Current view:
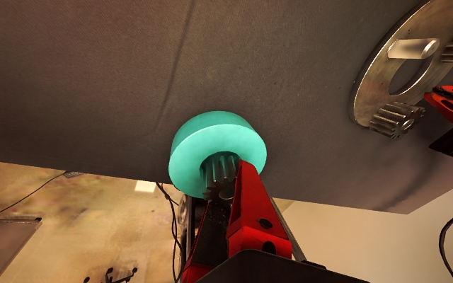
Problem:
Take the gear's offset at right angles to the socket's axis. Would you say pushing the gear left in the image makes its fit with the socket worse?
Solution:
No

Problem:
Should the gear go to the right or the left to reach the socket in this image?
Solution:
The left

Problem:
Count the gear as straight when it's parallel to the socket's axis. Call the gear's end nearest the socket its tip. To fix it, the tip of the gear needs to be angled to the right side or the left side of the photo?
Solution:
It needs to be angled to the left side.
